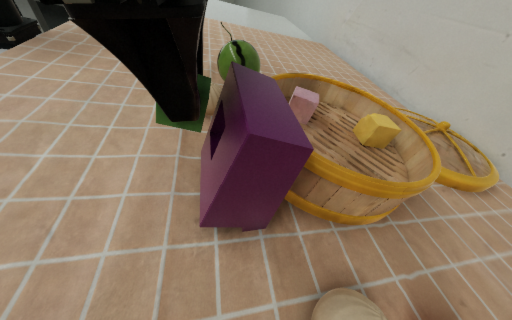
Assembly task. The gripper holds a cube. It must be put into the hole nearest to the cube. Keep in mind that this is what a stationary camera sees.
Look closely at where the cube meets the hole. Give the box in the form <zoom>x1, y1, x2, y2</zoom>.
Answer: <zoom>170, 50, 320, 200</zoom>
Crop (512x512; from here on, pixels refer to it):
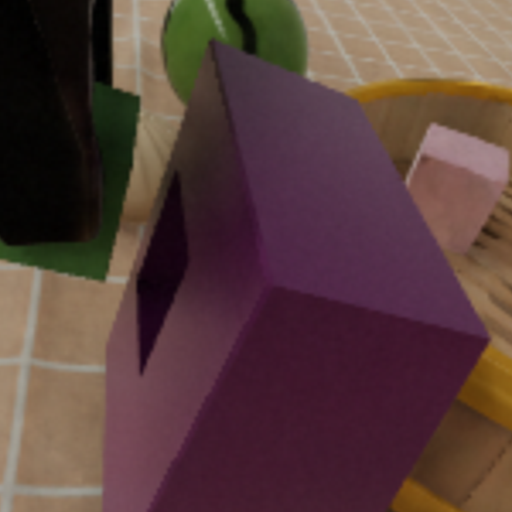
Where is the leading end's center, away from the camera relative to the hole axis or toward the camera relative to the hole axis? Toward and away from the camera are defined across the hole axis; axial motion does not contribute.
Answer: away
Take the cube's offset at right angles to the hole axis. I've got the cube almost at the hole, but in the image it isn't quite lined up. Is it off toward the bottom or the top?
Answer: top
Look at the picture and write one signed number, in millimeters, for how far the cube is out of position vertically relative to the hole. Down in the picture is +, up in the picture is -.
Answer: -16 mm
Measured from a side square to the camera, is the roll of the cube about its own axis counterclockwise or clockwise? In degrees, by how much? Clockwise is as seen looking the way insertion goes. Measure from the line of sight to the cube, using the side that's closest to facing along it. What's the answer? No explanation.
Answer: clockwise, 30°
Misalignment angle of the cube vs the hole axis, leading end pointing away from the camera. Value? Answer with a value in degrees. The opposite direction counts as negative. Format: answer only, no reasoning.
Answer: -5
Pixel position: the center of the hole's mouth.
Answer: [158, 271]
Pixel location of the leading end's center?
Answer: [124, 189]
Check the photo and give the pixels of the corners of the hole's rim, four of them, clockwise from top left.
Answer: [177, 161], [189, 261], [139, 383], [136, 279]
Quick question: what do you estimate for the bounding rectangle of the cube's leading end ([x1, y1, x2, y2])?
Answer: [105, 93, 142, 286]
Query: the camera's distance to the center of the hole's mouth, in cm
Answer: 14.5 cm
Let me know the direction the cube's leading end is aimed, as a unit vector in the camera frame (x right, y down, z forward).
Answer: [0.92, 0.18, 0.35]
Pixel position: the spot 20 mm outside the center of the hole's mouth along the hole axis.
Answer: [66, 249]
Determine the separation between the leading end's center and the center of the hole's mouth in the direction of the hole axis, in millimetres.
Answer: 8 mm
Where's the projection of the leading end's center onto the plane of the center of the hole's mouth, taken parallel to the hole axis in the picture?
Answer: [157, 199]
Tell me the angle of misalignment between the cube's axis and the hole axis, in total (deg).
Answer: 5°
